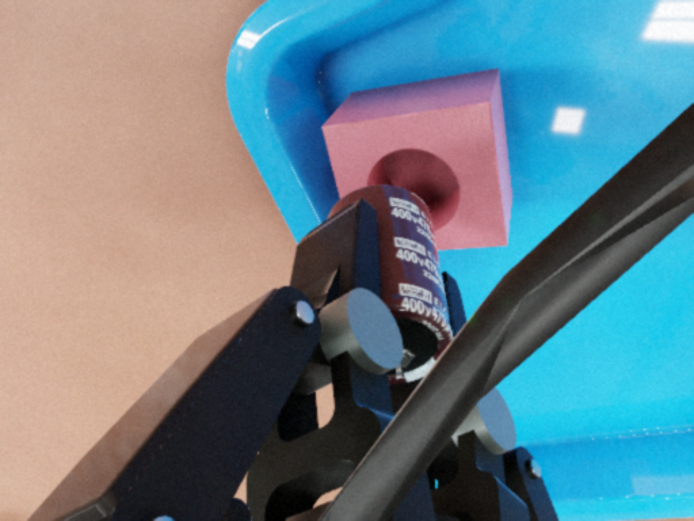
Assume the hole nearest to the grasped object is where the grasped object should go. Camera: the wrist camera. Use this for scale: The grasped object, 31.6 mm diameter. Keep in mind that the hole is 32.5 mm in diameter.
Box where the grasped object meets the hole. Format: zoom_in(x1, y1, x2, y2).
zoom_in(230, 110, 540, 420)
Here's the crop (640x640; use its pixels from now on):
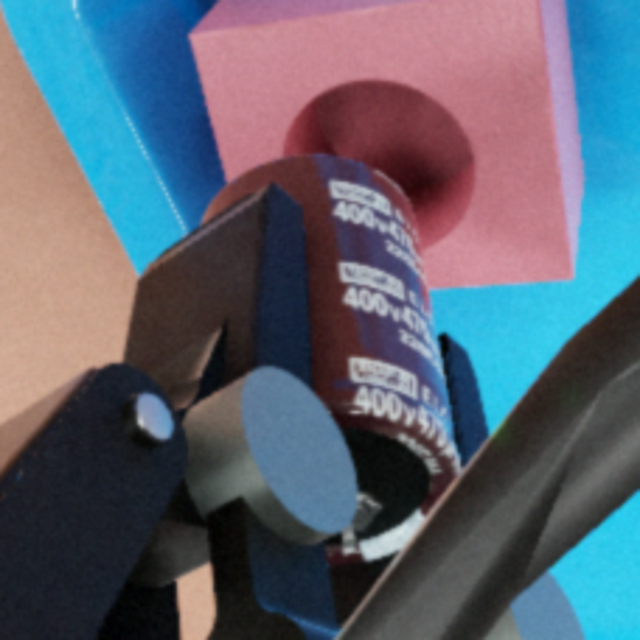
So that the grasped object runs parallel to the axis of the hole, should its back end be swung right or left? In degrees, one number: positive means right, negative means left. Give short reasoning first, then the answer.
Leading end at [307, 237]
20 mm back along its center line: [315, 335]
If it were straight, that would be at [273, 307]
The difference has a component of 50.0 px right
At about 7.53 px/mm, that's 50.0 / 7.53 = 6.6 mm
Its back end leans asin(6.6 / 20) = 19° that way, so its leading end points left
Answer: -19
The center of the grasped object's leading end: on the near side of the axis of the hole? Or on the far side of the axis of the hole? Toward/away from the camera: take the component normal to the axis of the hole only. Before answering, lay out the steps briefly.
Leading end at [307, 237], hole at [376, 171]
Gap along the axis ≈ 31.6 mm
Pushed straight in, it lands at [349, 147]
Its miss has a component of 11.3 px to the near side
Scale that way ≈ 5.42 px/mm
Offset = 11.3 / 5.42 = 2.1 mm
Answer: Near side
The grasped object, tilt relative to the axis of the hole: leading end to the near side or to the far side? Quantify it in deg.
7 deg to the near side
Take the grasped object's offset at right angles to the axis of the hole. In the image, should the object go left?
No
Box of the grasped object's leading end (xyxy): [198, 150, 416, 313]
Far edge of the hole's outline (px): [341, 248]
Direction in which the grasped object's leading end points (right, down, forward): [-0.02, -0.70, 0.71]
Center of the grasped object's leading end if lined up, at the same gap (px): [338, 264]
